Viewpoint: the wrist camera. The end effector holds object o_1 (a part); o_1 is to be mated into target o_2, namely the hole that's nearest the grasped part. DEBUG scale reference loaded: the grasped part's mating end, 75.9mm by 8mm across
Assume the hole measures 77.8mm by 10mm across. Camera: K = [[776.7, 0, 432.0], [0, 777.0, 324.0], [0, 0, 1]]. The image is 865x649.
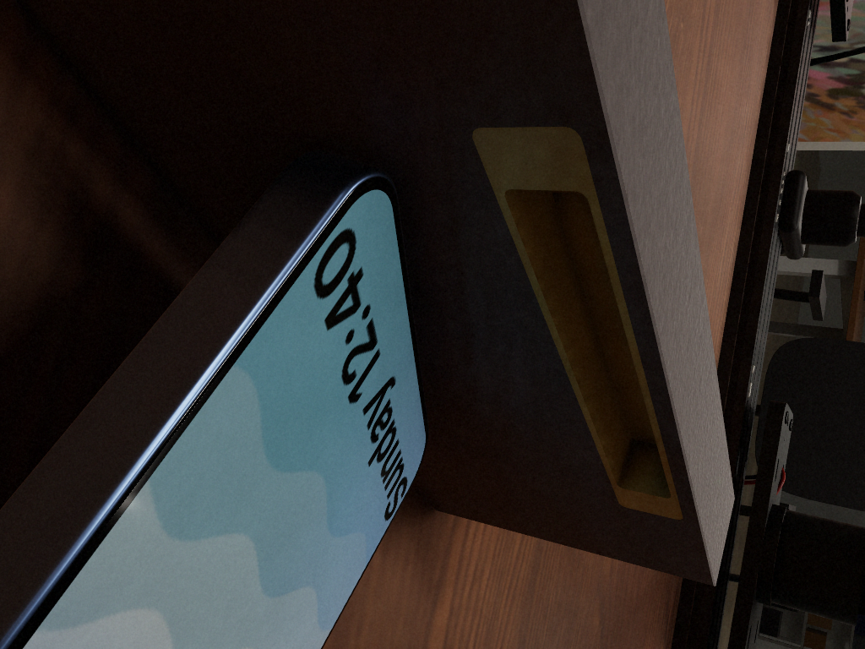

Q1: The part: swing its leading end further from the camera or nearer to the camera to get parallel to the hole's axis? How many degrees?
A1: Nearer, 1°
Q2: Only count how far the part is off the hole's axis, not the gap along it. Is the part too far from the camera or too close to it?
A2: Too close to the camera, by 3 mm.
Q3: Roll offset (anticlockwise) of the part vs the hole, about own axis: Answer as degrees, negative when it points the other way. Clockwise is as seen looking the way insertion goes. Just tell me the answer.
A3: -17
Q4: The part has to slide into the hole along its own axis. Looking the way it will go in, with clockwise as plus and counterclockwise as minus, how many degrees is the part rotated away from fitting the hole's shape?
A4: +17°
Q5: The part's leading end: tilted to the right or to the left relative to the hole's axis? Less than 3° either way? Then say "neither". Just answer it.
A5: Right
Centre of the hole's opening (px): (606, 379)
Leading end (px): (395, 324)
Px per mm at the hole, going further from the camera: 3.4
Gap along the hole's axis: 6 mm
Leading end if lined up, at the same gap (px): (594, 415)
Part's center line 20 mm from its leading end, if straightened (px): (334, 445)
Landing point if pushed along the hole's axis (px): (412, 290)
